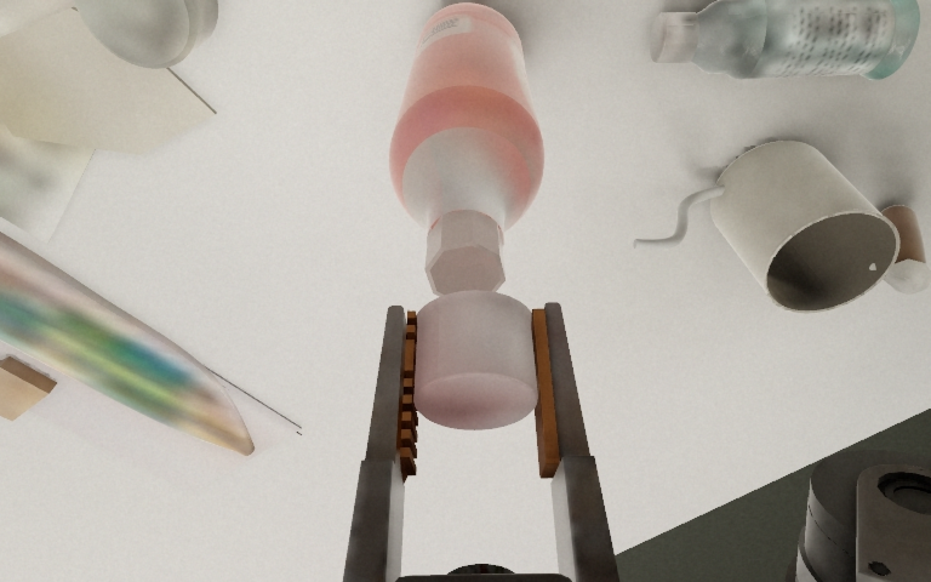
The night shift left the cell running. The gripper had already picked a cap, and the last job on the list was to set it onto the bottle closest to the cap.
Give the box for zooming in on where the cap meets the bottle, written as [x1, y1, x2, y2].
[360, 170, 640, 450]
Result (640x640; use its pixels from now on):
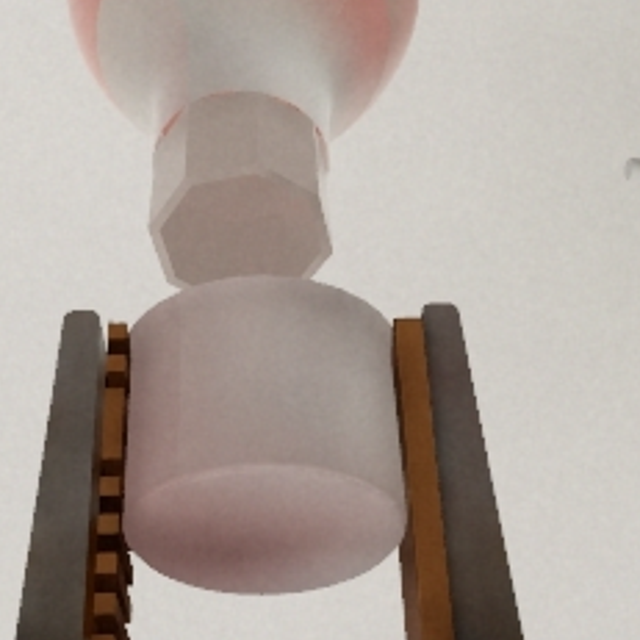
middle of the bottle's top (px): (240, 240)
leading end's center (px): (260, 360)
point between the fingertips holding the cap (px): (260, 348)
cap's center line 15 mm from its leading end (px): (263, 476)
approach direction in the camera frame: [0.00, -0.62, 0.78]
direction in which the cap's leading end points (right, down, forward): [-0.01, -0.79, 0.61]
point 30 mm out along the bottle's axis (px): (240, 399)

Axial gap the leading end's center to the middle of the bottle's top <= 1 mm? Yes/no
no
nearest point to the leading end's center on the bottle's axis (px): (240, 374)
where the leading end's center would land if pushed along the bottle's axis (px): (258, 227)

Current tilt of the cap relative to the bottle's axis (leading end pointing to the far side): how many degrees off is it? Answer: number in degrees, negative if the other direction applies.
-14

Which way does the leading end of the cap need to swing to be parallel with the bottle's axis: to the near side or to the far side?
far side

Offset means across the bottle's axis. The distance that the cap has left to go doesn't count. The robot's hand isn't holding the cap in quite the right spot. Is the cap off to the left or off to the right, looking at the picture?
It's off to the right.

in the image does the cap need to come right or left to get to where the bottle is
left

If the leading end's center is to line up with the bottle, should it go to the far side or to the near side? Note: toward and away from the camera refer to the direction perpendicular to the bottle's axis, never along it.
far side
